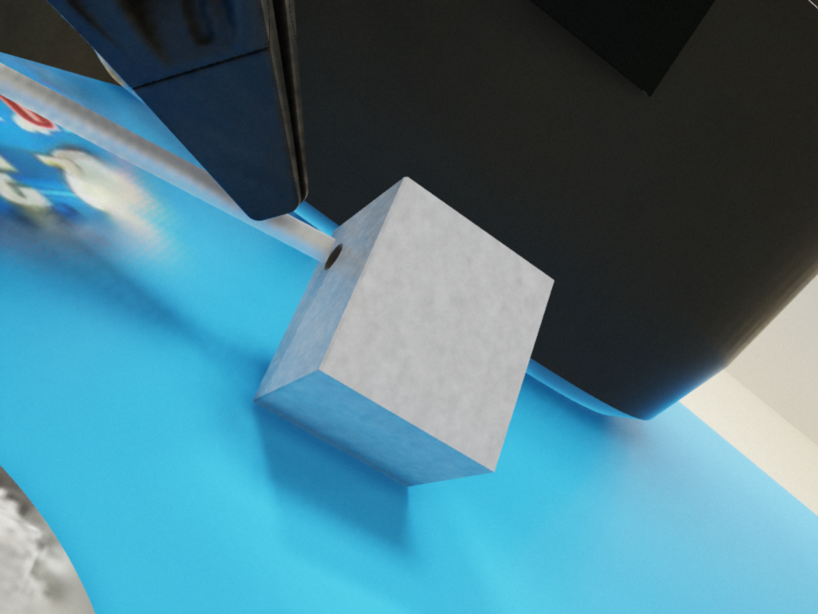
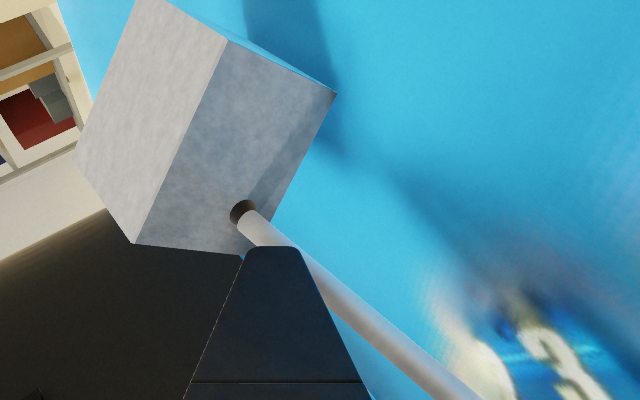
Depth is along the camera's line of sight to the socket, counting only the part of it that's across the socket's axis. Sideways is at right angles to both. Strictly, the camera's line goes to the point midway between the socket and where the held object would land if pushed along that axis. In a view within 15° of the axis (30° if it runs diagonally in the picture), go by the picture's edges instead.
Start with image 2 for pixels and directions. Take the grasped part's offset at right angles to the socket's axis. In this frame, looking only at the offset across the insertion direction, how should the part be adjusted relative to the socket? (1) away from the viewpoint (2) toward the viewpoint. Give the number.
2
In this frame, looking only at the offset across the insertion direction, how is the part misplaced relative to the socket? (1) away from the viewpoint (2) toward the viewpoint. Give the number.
1
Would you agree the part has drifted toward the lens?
No
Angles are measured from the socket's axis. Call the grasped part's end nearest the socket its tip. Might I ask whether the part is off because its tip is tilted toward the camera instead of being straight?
Yes
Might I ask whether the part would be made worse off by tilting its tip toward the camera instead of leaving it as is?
Yes
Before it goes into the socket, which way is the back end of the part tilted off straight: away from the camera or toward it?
The back end is tilted 13° away from the camera.
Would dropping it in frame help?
No
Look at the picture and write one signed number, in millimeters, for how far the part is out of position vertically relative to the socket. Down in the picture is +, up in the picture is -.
+0.7 mm
